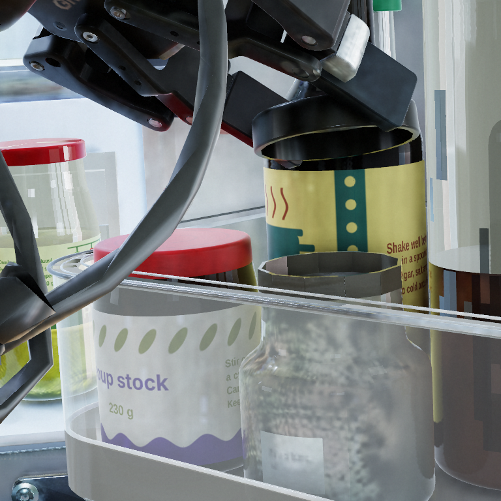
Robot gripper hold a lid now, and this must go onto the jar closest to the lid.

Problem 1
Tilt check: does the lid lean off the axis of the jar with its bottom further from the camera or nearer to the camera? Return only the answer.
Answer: nearer
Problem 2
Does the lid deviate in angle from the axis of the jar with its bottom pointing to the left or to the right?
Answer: right
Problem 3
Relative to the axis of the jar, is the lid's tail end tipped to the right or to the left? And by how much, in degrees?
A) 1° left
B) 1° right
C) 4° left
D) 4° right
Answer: C
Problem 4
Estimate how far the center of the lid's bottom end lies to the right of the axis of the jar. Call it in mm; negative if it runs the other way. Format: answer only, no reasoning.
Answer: 4
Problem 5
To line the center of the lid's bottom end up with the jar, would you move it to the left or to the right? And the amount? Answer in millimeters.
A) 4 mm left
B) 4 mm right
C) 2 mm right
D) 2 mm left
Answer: A
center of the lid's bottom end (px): (336, 144)
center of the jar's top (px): (330, 262)
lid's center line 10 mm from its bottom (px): (333, 116)
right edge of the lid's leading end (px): (420, 134)
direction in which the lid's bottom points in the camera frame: [0.10, 0.99, -0.11]
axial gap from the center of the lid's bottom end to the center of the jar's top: 43 mm
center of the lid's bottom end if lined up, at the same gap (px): (326, 144)
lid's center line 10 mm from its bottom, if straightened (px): (335, 115)
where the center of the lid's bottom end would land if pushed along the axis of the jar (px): (340, 262)
